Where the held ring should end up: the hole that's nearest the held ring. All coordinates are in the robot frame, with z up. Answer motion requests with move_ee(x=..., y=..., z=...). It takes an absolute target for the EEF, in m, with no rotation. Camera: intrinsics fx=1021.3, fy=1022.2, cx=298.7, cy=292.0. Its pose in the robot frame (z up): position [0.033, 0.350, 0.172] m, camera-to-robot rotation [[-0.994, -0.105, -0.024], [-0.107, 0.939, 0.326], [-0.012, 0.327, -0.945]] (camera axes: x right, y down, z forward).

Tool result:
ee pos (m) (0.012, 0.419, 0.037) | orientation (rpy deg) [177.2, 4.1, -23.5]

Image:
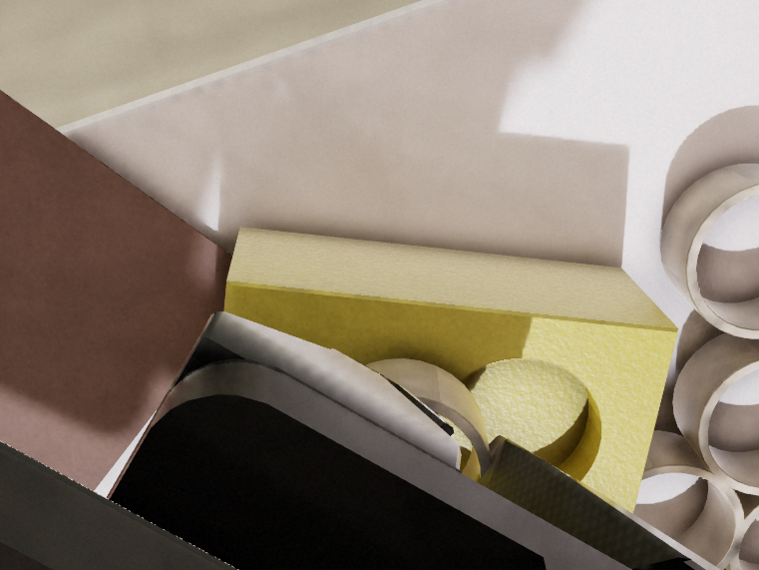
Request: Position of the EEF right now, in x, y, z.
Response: (0.012, 0.419, 0.037)
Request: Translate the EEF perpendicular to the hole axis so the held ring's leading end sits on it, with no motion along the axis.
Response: move_ee(x=-0.006, y=0.418, z=0.037)
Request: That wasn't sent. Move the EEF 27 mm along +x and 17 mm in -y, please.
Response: move_ee(x=0.039, y=0.402, z=0.037)
